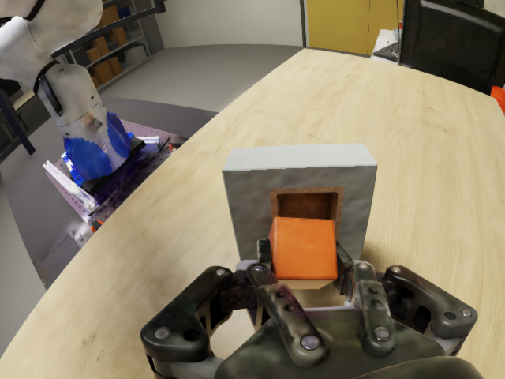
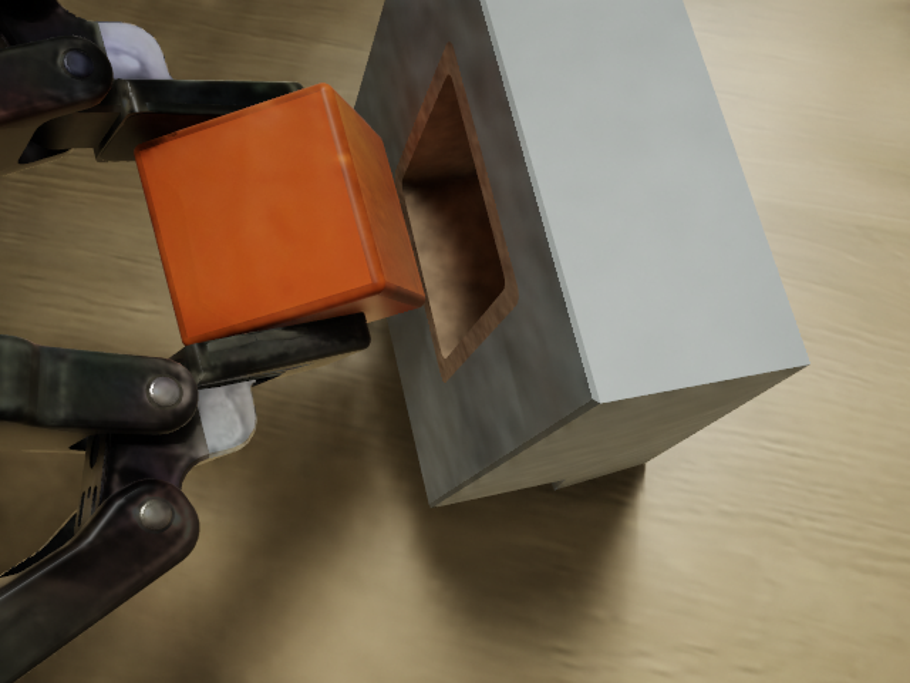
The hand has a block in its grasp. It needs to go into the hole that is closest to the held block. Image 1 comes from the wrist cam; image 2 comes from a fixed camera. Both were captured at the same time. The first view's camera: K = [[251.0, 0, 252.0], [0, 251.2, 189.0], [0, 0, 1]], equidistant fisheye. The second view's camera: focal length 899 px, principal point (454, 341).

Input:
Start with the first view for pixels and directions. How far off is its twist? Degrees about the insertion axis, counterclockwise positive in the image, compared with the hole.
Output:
-11

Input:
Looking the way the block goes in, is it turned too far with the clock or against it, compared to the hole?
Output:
With it

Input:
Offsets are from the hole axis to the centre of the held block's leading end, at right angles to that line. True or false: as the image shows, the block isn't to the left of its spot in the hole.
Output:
False

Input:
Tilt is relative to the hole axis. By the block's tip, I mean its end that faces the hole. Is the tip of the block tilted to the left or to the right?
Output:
The tip is tilted to the right.

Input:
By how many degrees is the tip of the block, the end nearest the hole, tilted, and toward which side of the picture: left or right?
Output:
2° to the right

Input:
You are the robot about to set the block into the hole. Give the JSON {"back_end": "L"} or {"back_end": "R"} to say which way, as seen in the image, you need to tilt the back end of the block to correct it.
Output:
{"back_end": "R"}

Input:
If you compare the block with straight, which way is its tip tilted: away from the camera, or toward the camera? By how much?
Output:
Toward the camera, 28 degrees

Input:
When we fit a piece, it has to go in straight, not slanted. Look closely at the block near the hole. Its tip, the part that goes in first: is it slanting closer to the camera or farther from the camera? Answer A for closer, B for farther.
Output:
A
